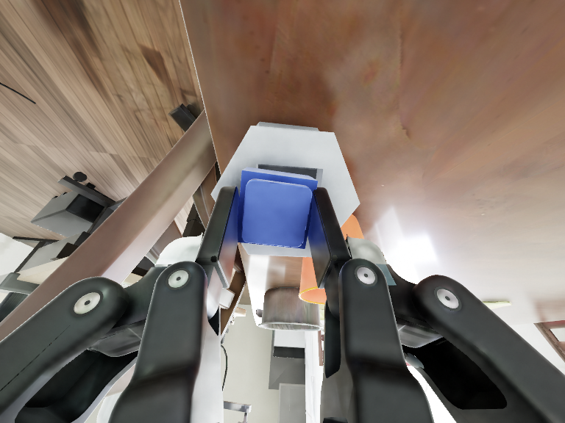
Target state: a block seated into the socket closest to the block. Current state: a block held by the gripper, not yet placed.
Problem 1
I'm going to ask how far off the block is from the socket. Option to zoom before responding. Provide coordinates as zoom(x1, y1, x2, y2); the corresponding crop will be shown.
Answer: zoom(200, 120, 350, 270)
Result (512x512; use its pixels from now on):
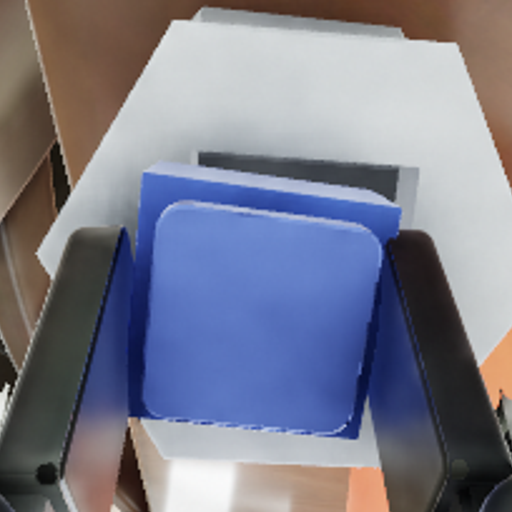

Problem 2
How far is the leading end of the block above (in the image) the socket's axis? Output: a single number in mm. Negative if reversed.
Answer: -0.6

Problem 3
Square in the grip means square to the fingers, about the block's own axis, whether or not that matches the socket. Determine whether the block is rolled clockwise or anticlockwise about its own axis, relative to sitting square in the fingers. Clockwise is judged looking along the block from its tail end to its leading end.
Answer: clockwise

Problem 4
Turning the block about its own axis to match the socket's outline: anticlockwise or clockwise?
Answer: anticlockwise

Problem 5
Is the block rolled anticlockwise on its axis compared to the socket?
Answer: no

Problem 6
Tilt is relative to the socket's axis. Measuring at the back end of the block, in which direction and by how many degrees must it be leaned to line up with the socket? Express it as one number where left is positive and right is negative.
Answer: +2°

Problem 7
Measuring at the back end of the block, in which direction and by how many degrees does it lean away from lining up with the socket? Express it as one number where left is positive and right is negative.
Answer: -2°

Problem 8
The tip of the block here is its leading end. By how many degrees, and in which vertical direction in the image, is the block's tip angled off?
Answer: 2° down

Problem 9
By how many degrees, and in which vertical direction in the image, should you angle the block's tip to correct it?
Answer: 2° up

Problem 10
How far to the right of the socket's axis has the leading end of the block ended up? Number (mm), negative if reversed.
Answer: -6.8

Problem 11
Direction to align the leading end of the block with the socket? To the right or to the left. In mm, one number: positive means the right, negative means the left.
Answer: +6.8
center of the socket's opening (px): (297, 270)
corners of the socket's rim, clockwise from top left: (190, 150), (420, 167), (391, 377), (183, 366)
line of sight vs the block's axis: 14°
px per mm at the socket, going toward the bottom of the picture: 6.2
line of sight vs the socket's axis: 15°
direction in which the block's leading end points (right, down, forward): [-0.07, -0.28, 0.96]
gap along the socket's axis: 2.8 mm
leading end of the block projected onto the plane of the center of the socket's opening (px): (253, 275)
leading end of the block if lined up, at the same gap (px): (298, 275)
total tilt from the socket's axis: 2°
